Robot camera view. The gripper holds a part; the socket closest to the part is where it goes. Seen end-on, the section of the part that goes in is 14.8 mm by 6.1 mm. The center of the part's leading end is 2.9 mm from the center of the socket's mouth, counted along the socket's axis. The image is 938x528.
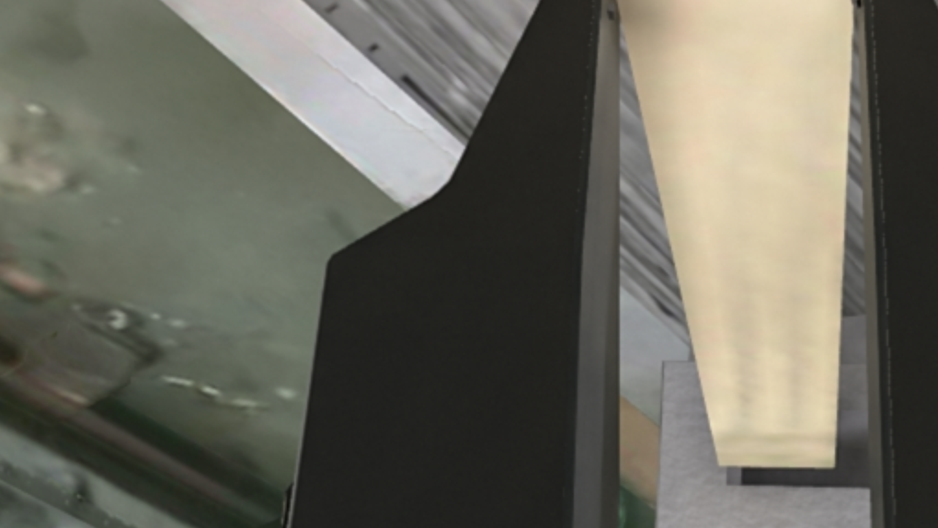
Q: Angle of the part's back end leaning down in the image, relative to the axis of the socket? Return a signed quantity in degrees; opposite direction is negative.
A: -3

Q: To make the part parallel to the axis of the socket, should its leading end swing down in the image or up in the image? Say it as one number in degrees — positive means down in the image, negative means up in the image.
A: -3

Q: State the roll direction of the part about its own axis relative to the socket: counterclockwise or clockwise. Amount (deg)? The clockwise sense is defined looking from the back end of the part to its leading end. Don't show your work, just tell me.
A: Counterclockwise, 1°

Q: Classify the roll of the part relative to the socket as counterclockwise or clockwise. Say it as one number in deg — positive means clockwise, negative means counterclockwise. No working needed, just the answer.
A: -1

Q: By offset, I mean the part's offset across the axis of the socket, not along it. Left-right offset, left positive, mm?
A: 2.7 mm

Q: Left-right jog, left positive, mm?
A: -2.7 mm

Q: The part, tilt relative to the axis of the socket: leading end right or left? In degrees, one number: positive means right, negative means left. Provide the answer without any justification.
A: -1

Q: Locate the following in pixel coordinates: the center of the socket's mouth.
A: x=800, y=448

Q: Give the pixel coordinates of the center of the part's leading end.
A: x=777, y=443

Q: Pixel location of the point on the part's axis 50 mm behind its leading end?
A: x=771, y=333

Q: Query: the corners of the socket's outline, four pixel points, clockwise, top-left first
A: x=728, y=407, x=875, y=410, x=873, y=488, x=725, y=485

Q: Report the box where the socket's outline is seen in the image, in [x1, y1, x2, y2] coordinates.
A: [725, 407, 875, 488]

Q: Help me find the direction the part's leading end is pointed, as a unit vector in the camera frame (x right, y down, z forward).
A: [0.08, 0.27, 0.96]

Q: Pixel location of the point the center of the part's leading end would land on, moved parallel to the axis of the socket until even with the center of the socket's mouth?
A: x=778, y=447

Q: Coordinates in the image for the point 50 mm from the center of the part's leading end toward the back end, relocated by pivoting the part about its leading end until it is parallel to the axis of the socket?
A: x=758, y=354
